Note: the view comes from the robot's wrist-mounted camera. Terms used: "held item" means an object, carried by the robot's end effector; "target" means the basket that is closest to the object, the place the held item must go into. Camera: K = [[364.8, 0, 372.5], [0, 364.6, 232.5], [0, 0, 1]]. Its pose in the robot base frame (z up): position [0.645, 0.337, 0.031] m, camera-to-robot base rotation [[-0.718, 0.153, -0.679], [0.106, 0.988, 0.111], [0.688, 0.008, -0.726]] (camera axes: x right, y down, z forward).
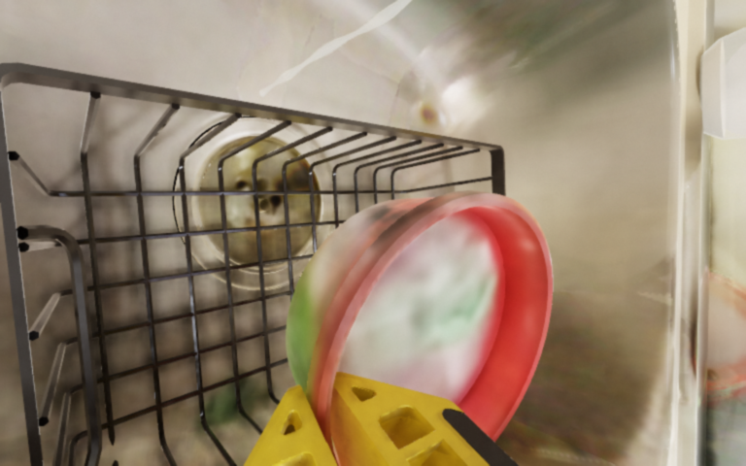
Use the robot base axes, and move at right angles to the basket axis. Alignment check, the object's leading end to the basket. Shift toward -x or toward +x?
-x

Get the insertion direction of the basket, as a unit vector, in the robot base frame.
[0.00, 0.00, -1.00]

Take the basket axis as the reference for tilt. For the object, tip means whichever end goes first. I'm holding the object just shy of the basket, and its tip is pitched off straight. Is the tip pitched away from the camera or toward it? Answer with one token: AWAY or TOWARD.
AWAY

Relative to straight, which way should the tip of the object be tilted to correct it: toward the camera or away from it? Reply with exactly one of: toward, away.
toward

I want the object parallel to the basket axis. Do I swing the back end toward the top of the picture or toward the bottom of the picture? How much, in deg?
Up, 13.9°

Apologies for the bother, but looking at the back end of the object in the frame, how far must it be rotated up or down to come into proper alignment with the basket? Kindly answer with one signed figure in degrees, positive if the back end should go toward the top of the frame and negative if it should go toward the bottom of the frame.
+13.9°

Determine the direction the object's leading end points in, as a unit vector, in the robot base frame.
[-0.16, -0.19, -0.97]

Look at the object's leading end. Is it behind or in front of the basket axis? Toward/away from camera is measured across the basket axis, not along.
In front

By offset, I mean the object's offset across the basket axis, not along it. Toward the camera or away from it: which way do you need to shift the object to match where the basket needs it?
Away

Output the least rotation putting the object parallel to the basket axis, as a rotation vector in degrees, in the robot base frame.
[11, -9, 0]
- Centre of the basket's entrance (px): [371, 290]
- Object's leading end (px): [392, 309]
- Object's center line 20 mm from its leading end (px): [423, 328]
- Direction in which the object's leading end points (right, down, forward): [-0.57, -0.22, 0.79]
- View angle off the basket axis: 44.1°
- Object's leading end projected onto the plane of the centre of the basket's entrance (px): [354, 301]
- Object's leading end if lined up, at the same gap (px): [409, 296]
